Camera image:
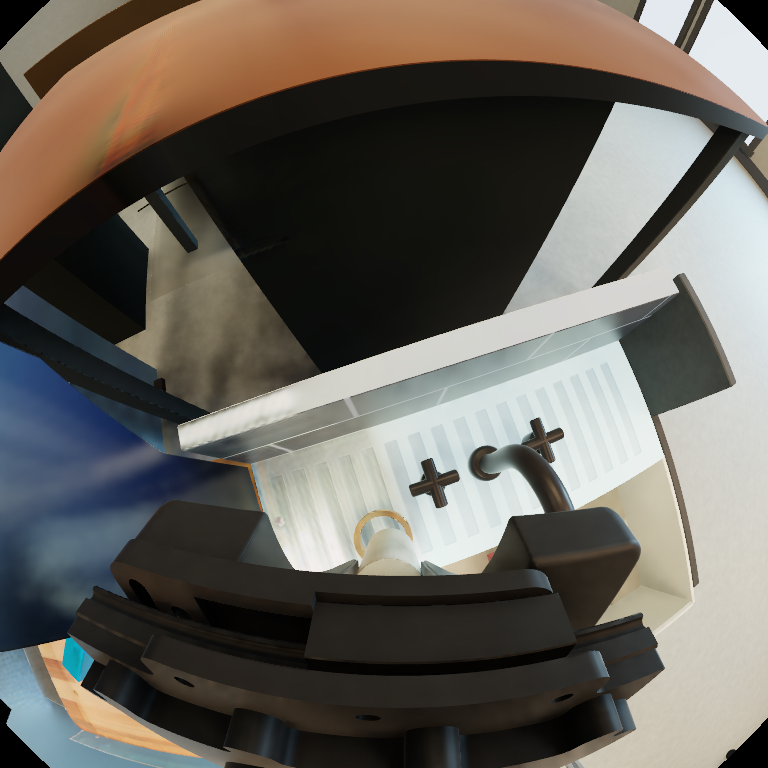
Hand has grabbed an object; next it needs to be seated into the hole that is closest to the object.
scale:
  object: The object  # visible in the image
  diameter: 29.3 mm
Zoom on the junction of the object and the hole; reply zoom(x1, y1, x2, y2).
zoom(330, 490, 460, 620)
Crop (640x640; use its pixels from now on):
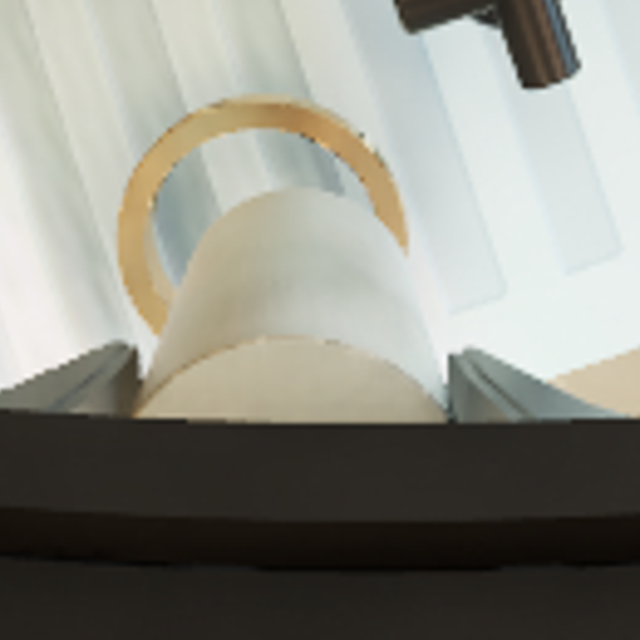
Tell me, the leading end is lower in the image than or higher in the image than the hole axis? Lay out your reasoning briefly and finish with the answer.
Leading end at (297, 295), hole at (261, 242)
Gap along the axis ≈ 16.4 mm
Pushed straight in, it lands at (298, 274)
Its miss has a component of 31.3 px toward the bottom of the picture
Scale that way ≈ 6.91 px/mm
Offset = 31.3 / 6.91 = 4.5 mm
So: Lower
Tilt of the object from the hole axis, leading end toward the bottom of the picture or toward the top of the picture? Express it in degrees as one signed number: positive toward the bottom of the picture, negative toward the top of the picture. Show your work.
Leading end at (297, 295)
50 mm back along its center line: (294, 390)
If it were straight, that would be at (292, 385)
The difference has a component of 5.4 px toward the bottom of the picture
At about 9.21 px/mm, that's 5.4 / 9.21 = 0.6 mm
Its back end leans asin(0.6 / 50) = 1° that way, so its leading end points toward the top of the picture
So: -1
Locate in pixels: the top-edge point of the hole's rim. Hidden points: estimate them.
(261, 128)
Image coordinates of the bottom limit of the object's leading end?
(297, 401)
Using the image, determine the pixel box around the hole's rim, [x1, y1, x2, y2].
[145, 129, 378, 352]
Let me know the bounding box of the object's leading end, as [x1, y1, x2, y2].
[183, 187, 411, 401]
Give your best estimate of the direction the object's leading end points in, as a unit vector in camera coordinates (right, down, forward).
[0.02, 0.27, 0.96]
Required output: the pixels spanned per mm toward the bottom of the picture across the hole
6.9
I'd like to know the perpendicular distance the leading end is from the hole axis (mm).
6.9 mm
